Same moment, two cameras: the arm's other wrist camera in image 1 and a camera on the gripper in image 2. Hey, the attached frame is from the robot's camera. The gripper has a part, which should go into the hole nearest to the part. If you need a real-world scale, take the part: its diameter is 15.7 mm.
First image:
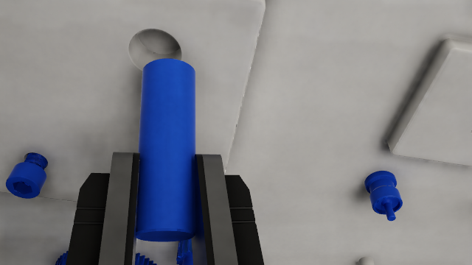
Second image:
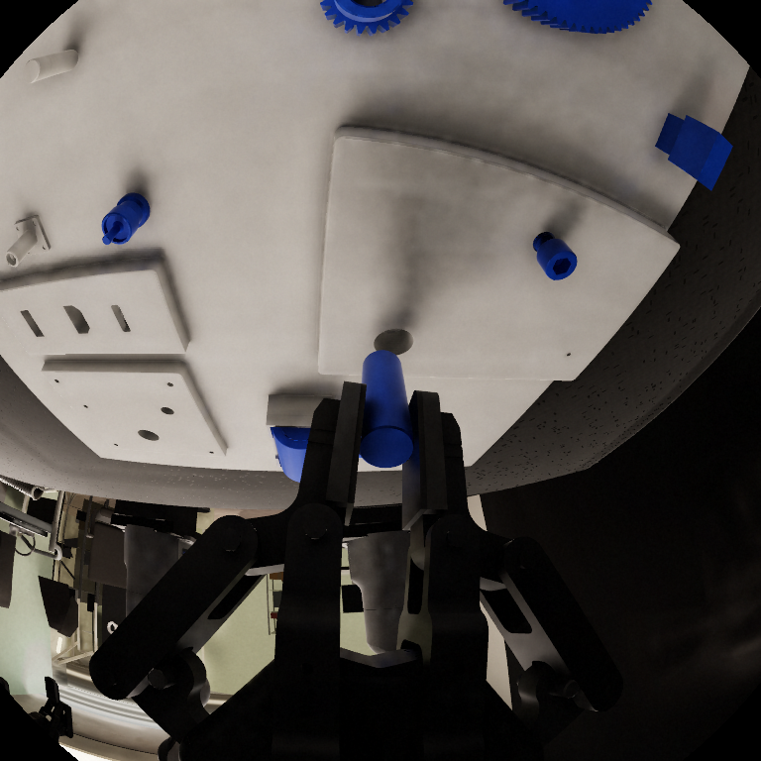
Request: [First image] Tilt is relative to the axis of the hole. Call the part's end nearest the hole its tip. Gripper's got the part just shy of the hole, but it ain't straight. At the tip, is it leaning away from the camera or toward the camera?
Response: Toward

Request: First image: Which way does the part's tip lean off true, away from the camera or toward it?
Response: Toward

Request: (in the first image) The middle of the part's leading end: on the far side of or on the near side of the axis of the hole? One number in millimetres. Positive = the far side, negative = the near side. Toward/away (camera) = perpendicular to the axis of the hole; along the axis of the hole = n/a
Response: -2.5

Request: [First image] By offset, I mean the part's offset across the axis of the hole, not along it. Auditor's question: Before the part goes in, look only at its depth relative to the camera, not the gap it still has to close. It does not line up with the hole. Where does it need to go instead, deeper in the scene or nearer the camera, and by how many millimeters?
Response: Deeper in the scene, 2.5 mm

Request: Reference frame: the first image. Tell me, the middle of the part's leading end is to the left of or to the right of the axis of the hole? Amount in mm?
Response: 5.7 mm right

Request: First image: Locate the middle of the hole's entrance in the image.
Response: [155, 53]

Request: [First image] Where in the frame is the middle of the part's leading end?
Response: [169, 71]

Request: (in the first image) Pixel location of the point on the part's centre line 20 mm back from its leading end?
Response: [167, 132]

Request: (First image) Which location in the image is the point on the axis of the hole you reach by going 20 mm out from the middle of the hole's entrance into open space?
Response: [144, 88]

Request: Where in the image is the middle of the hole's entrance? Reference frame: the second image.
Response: [393, 343]

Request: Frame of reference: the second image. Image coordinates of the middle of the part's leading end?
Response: [382, 367]

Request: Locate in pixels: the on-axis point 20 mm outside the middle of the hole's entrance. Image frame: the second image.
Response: [400, 381]

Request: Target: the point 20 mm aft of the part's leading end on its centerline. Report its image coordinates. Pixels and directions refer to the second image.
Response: [383, 393]

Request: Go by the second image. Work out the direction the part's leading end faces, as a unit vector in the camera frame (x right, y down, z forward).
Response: [-0.02, -0.49, 0.87]

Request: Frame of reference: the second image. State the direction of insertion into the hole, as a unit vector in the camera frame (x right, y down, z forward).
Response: [-0.09, -0.81, 0.57]

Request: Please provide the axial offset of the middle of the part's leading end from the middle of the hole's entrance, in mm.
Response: 11.9

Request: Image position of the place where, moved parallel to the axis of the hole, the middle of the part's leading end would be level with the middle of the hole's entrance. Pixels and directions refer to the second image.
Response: [379, 345]

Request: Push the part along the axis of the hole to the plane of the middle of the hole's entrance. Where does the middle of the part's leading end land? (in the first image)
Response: [174, 51]

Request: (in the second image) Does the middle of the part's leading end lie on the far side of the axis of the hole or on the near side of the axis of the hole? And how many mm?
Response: 0.0 mm

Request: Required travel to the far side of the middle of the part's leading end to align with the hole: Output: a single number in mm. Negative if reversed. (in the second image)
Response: 0.0
